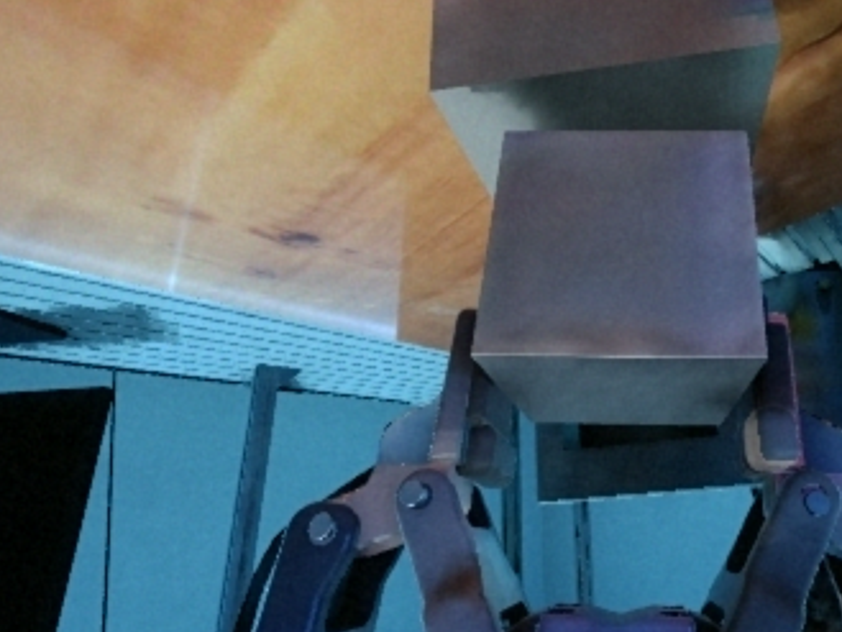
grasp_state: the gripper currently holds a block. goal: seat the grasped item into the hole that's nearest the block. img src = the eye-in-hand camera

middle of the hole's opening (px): [632, 367]
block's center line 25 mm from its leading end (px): [625, 302]
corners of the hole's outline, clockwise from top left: [556, 307], [698, 290], [718, 435], [562, 450]
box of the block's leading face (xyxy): [530, 259, 720, 426]
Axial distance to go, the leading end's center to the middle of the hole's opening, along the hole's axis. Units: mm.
Unclear at this size: roughly 27 to 48 mm. A closer look would help.
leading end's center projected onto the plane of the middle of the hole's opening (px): [637, 367]
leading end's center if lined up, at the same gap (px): [620, 337]
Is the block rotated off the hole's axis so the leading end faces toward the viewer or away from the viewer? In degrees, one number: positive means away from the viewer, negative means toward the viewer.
-3
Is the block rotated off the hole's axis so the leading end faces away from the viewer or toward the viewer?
toward
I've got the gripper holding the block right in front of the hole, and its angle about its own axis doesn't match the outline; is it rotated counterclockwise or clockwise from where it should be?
It's rotated 6° clockwise from where it should be.
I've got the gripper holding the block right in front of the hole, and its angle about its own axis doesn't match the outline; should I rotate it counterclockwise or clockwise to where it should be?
Rotate it 6° counterclockwise.
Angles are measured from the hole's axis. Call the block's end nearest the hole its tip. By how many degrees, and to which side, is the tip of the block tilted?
6° to the left
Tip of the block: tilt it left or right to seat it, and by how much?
Right by 6°
